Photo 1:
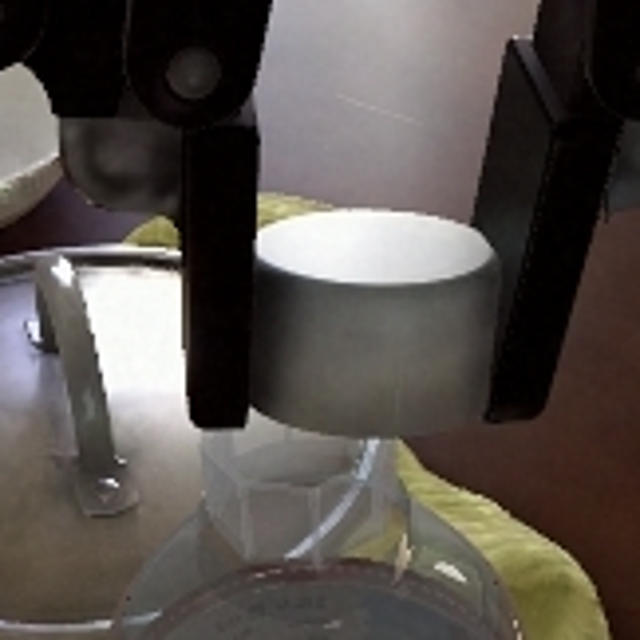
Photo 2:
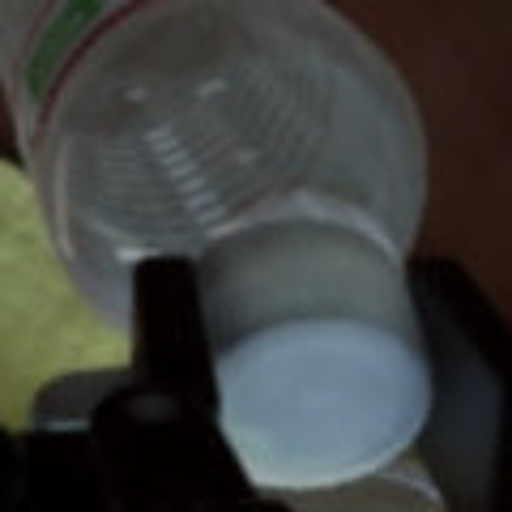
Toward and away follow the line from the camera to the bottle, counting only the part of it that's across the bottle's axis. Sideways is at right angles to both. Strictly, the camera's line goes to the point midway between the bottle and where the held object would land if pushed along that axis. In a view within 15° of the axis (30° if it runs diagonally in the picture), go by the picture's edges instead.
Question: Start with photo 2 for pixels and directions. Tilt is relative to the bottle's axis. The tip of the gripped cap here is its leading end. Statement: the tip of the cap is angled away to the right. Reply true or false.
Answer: true

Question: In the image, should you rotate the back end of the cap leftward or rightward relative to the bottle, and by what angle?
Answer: Rightward, 14.2°

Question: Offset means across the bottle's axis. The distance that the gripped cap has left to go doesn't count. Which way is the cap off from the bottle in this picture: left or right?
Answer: left

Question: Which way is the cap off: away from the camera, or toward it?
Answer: toward

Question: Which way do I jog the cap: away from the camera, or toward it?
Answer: away

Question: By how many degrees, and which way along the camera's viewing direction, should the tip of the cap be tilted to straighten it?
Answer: 9.4° away from the camera

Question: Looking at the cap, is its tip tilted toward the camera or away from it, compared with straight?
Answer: toward
